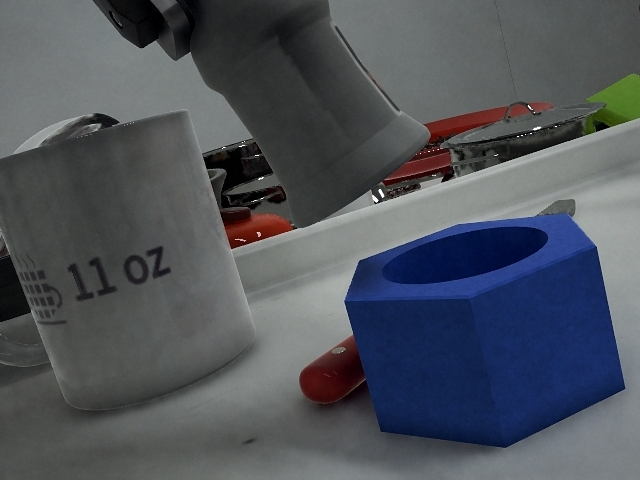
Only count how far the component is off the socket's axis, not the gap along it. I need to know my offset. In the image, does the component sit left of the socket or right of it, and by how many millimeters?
Left of it, 21 mm
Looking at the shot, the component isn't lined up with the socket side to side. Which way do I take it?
Right
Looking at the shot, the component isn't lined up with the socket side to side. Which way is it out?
Left
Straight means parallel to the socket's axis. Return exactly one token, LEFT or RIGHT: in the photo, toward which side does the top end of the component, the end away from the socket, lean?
LEFT
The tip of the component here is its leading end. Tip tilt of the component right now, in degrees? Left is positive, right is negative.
-20°
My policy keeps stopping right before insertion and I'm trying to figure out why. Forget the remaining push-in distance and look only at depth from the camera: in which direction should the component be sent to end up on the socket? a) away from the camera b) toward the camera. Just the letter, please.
b
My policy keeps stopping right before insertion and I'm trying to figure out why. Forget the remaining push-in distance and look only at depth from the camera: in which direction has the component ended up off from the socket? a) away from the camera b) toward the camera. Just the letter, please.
a
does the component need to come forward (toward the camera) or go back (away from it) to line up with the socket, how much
forward, 4 mm
